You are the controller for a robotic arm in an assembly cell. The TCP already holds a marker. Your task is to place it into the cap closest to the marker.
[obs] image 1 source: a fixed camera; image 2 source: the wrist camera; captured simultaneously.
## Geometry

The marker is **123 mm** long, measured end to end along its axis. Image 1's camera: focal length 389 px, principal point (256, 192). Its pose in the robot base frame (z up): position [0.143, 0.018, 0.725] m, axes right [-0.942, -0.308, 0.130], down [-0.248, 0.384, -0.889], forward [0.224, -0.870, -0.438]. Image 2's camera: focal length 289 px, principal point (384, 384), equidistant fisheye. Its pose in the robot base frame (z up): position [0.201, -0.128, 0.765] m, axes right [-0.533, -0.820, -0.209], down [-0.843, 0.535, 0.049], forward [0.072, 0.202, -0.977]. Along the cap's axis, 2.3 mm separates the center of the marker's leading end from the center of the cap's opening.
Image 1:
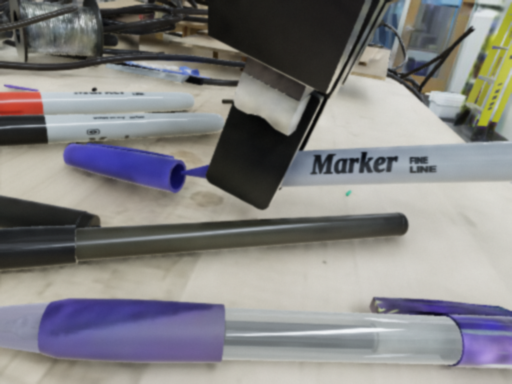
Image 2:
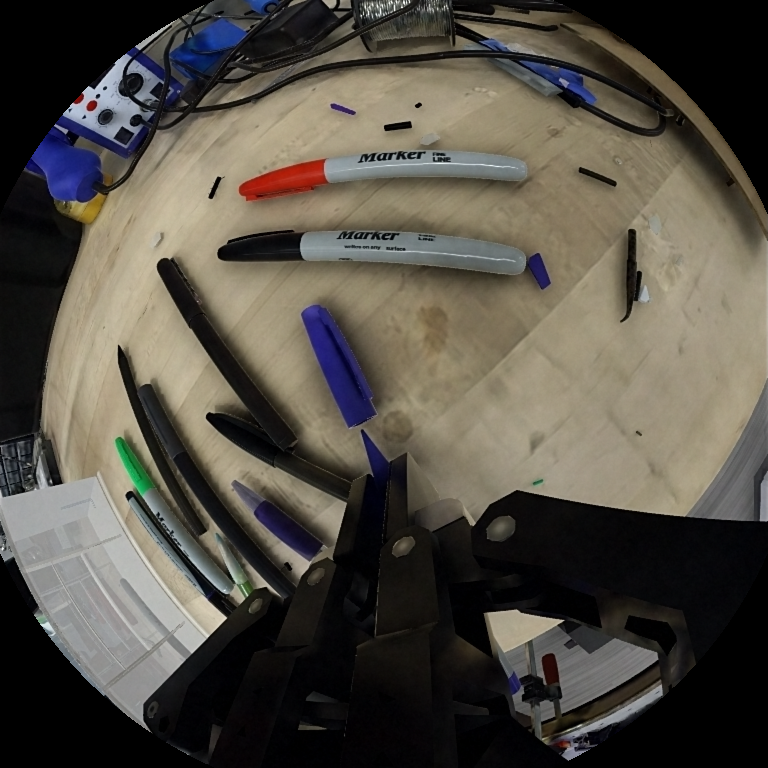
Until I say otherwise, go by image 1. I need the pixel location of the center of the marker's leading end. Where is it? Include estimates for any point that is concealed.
(181, 173)
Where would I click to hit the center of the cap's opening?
(177, 176)
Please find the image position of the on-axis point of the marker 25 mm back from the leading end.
(249, 170)
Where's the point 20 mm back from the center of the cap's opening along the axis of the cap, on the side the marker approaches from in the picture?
(229, 187)
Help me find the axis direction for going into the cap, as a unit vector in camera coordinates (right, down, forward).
[-0.92, -0.19, 0.33]
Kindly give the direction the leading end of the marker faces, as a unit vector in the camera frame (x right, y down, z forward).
[-0.94, 0.02, 0.33]
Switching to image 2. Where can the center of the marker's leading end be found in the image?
(361, 429)
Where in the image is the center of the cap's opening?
(363, 421)
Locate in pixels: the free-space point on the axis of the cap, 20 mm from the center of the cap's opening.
(388, 471)
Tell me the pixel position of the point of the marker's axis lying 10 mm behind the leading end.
(374, 454)
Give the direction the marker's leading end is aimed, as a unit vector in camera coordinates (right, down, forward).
[-0.46, -0.82, 0.35]
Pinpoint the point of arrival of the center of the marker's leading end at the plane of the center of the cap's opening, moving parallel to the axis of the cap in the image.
(358, 423)
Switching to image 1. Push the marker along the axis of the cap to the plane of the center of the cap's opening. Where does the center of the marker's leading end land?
(175, 171)
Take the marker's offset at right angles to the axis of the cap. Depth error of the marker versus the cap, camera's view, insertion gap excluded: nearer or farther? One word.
nearer
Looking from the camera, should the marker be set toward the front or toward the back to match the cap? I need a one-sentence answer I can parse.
It should be set toward the back.
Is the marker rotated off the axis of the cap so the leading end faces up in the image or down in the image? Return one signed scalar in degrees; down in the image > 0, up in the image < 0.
12
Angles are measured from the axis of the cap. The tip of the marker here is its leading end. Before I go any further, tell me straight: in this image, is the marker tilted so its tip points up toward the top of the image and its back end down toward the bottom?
No
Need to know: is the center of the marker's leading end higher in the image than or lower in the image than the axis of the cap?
higher
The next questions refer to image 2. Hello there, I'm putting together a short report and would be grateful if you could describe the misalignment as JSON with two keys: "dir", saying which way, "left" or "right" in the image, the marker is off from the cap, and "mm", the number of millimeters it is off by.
{"dir": "left", "mm": 1.8}
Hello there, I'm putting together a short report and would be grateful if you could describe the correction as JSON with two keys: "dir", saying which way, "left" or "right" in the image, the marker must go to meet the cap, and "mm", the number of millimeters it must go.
{"dir": "right", "mm": 1.8}
